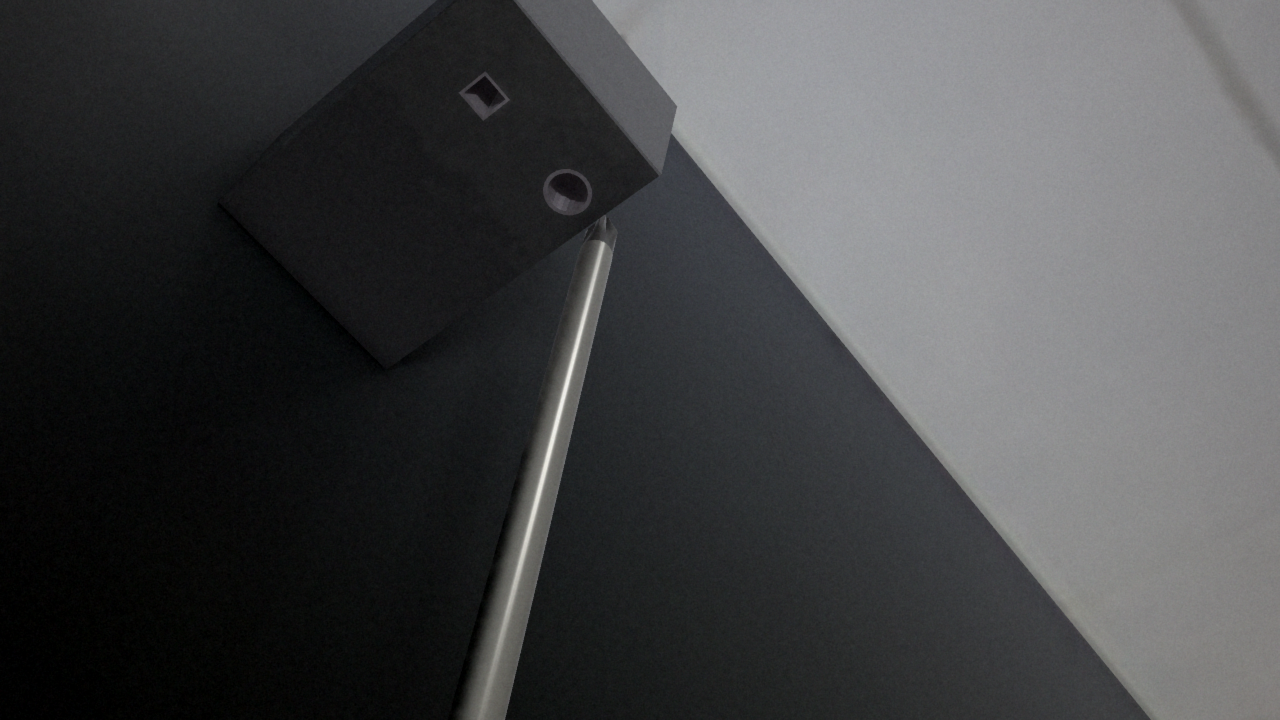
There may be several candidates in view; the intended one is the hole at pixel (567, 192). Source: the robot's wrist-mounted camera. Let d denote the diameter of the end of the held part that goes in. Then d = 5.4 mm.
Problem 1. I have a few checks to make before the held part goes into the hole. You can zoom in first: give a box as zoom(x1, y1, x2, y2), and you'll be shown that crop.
zoom(520, 90, 750, 320)
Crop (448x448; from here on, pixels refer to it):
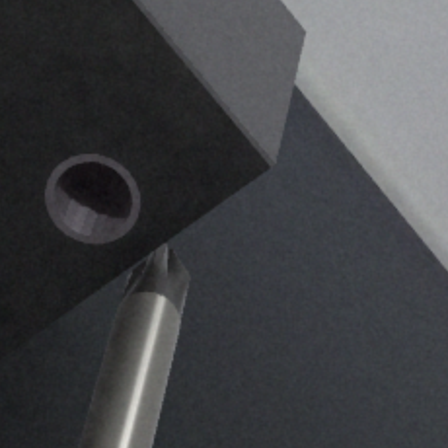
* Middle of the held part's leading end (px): (165, 250)
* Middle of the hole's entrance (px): (92, 199)
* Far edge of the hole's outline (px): (81, 233)
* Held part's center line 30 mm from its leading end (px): (120, 423)
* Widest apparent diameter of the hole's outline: 81 px
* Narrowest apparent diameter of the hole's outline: 73 px
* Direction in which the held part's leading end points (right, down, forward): [0.09, -0.54, 0.84]

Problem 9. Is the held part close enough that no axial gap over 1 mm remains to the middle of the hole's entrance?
No
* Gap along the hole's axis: 10.7 mm
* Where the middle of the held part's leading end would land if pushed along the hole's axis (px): (181, 200)
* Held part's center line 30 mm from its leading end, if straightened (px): (115, 415)

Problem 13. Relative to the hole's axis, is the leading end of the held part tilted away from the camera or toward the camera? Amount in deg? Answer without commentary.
Toward, 1 deg

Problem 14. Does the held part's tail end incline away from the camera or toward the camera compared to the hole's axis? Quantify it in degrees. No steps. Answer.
Away, 1 deg

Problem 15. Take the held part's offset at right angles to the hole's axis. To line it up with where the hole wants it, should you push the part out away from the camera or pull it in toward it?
Push out

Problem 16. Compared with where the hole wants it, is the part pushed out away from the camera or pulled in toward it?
Pulled in

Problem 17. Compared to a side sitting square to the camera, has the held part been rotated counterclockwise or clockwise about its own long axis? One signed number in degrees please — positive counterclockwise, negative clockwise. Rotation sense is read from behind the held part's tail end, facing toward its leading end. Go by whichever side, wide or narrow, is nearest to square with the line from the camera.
-29

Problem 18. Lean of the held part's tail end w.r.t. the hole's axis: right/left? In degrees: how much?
Right, 1 deg
